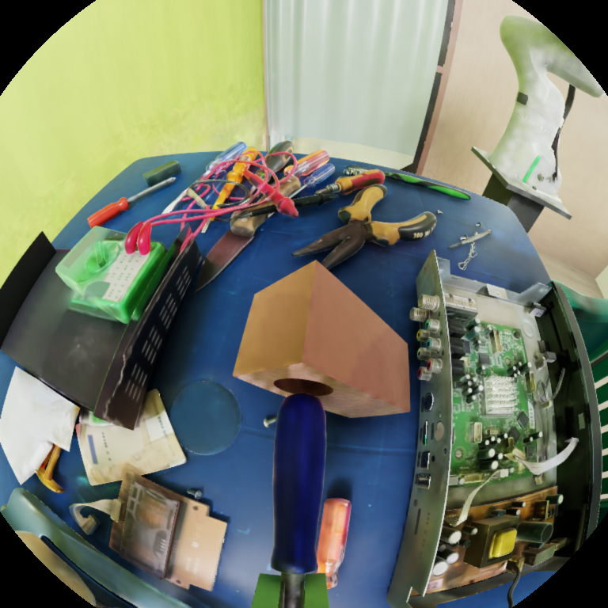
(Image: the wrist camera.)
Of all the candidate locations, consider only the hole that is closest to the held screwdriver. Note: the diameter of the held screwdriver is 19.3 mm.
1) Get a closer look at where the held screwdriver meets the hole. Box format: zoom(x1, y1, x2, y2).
zoom(200, 340, 410, 550)
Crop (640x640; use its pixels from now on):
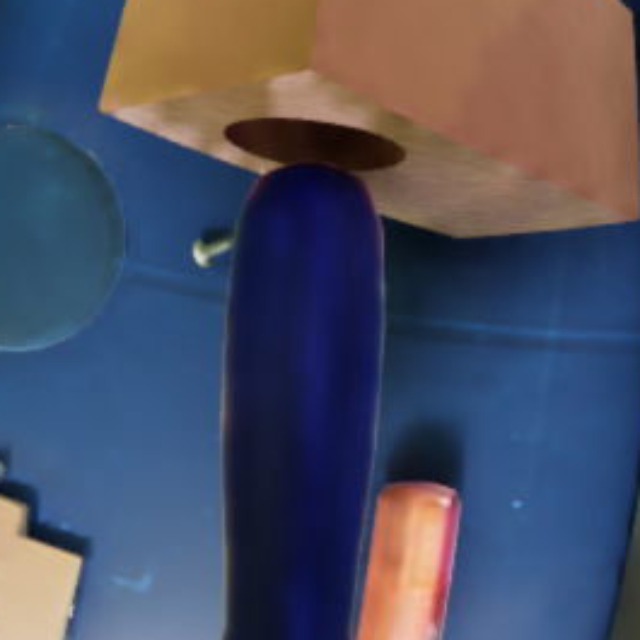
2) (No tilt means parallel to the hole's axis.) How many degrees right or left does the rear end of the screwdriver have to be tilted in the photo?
4° left.
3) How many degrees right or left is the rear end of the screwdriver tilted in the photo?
4° right.
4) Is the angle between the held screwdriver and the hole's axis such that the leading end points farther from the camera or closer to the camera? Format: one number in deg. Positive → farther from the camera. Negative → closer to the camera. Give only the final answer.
8
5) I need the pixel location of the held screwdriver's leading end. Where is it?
(312, 170)
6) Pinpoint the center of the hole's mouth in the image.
(314, 147)
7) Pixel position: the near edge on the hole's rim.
(317, 120)
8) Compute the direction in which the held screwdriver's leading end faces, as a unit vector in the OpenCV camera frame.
[0.04, -0.74, 0.68]
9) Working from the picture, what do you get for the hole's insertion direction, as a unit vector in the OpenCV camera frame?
[0.13, -0.82, 0.56]
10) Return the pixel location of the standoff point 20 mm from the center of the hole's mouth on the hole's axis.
(293, 296)
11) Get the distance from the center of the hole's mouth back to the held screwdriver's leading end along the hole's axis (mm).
2.4 mm
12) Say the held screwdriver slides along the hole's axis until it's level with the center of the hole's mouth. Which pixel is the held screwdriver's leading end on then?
(314, 153)
